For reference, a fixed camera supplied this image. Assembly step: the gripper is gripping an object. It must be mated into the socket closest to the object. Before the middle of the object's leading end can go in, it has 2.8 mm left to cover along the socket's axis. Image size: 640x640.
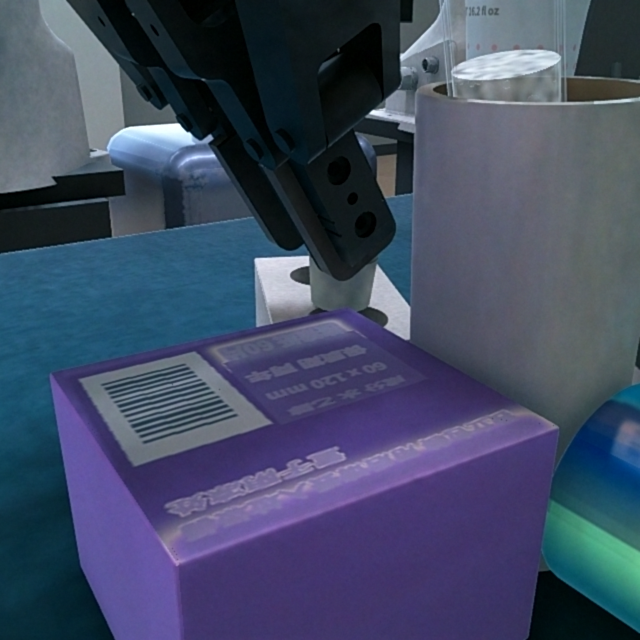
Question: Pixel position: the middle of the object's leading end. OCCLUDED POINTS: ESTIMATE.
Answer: (340, 301)
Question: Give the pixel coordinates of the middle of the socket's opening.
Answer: (347, 318)
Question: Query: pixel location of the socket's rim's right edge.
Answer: (388, 319)
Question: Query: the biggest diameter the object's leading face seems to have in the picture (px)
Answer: 60 px
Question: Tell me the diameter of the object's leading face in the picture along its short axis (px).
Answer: 23 px
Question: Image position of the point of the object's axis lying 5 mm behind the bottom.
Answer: (341, 285)
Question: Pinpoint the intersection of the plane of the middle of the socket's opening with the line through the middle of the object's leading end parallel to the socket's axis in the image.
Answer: (340, 310)
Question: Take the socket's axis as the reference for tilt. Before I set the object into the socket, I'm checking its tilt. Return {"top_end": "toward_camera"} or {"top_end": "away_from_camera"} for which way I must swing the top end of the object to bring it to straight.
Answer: {"top_end": "away_from_camera"}
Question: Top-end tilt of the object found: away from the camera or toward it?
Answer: The top end is tilted 2° toward the camera.
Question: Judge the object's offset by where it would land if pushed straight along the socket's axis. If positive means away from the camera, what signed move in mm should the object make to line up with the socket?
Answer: -5.9 mm
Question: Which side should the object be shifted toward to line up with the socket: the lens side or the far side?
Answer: the lens side
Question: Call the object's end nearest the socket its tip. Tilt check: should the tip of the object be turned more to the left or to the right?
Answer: right
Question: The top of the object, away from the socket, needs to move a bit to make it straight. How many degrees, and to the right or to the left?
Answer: 3° to the left
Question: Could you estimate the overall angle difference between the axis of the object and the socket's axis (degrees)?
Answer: 3°
